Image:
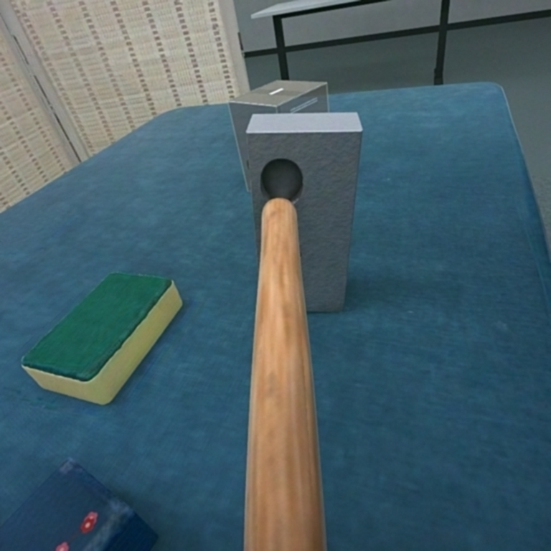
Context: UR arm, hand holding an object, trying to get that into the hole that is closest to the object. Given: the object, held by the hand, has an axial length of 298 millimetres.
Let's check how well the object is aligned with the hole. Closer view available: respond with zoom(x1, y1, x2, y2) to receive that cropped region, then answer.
zoom(140, 100, 360, 320)
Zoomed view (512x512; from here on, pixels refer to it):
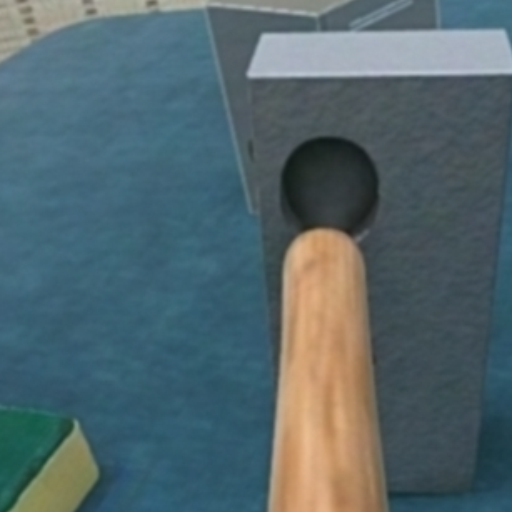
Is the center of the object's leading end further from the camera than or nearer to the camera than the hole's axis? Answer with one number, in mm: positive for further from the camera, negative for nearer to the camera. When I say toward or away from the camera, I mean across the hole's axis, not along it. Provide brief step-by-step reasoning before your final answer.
Leading end at (323, 274), hole at (329, 195)
Gap along the axis ≈ 22.4 mm
Pushed straight in, it lands at (328, 232)
Its miss has a component of 37.0 px further from the camera
Scale that way ≈ 3.36 px/mm
Offset = 37.0 / 3.36 = 11.0 mm
Final answer: +11.0
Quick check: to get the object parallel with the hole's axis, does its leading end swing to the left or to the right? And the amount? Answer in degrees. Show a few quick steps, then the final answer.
Leading end at (323, 274)
50 mm back along its center line: (325, 378)
If it were straight, that would be at (309, 396)
The difference has a component of 13.7 px to the right
At about 4.75 px/mm, that's 13.7 / 4.75 = 2.9 mm
Its tail end leans asin(2.9 / 50) = 3° that way, so its leading end points to the left
Final answer: right, 3°
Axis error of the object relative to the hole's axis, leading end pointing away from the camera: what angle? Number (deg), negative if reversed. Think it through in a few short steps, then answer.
Leading end at (323, 274)
50 mm back along its center line: (325, 378)
If it were straight, that would be at (309, 396)
The difference has a component of 18.1 px nearer to the camera
At about 3.74 px/mm, that's 18.1 / 3.74 = 4.8 mm
Its tail end leans asin(4.8 / 50) = 6° that way, so its leading end points further from the camera
Final answer: +6
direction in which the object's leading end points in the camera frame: [0.00, -0.56, 0.83]
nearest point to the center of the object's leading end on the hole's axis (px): (324, 235)
